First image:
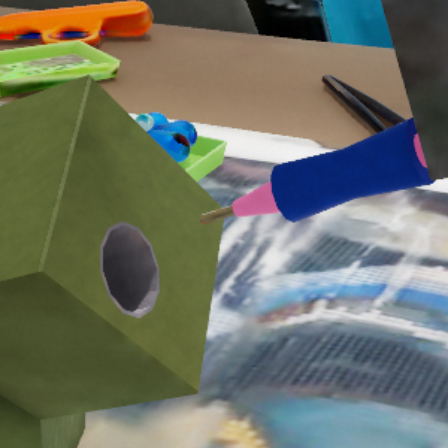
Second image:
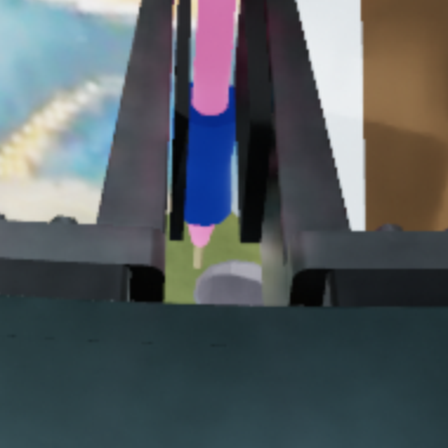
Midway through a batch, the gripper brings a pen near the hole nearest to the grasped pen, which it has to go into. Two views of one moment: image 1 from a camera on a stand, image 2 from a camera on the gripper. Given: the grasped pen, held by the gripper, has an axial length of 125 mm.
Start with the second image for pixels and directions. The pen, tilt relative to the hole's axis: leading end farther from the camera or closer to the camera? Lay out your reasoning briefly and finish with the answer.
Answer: If it were straight, the pen would be seen about 40° from end-on
It's seen about 37° from end-on
Its back end leans 40 - 37 = 3° closer to the camera, so its leading end points farther from the camera
Answer: farther
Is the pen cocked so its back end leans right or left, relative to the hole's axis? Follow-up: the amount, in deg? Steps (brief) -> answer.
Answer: Leading end at (198, 264)
50 mm back along its center line: (210, 85)
If it were straight, that would be at (210, 76)
The difference has a component of 1.6 px right
At about 5.91 px/mm, that's 1.6 / 5.91 = 0.3 mm
Its back end leans asin(0.3 / 50) = 0° that way
Answer: 0°
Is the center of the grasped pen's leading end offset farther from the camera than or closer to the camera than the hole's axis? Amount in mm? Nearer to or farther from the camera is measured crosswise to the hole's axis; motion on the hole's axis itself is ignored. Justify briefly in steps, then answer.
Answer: The second image: leading end at (198, 264), hole at (238, 293)
The first image: leading end at (202, 219), hole at (130, 269)
Let g be the gap along the axis, d the offset away from the second image's camera, and s the offset to the right in the second image
s ≈ -8.5 mm
In the second image it looks 4.9 mm out along the axis: 0.63 g + 0.78 d + 0.02 s = 4.9
In the first image it looks -6.0 mm across the axis (down is positive): 0.98 d + 0.21 s = -6.0
Solving: g = 13.4 mm, d = -4.3 mm
Answer: closer, 4.3 mm
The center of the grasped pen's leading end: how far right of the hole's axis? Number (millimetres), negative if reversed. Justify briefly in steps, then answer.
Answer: Leading end at (198, 264), hole at (238, 293)
Gap along the axis ≈ 13.4 mm
Pushed straight in, it lands at (195, 306)
Its miss has a component of 41.4 px left
Scale that way ≈ 4.86 px/mm
Offset = 41.4 / 4.86 = 8.5 mm
Answer: -8.5
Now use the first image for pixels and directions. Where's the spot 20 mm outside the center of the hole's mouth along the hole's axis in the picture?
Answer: (219, 248)
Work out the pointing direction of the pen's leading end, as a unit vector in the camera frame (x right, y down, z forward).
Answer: [-0.83, 0.27, 0.49]
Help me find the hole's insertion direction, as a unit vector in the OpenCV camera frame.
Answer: [-0.85, 0.22, 0.47]
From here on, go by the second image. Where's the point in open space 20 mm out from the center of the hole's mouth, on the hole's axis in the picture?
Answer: (244, 230)
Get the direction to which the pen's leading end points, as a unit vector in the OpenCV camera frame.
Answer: [-0.03, 0.80, 0.60]
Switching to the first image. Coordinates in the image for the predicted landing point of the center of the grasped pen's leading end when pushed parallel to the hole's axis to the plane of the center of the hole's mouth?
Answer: (145, 234)
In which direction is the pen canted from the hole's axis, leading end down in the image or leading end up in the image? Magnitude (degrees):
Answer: down, 3°
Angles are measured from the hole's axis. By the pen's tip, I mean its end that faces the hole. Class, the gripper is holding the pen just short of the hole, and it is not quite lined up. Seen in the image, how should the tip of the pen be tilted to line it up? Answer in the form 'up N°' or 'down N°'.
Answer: up 3°
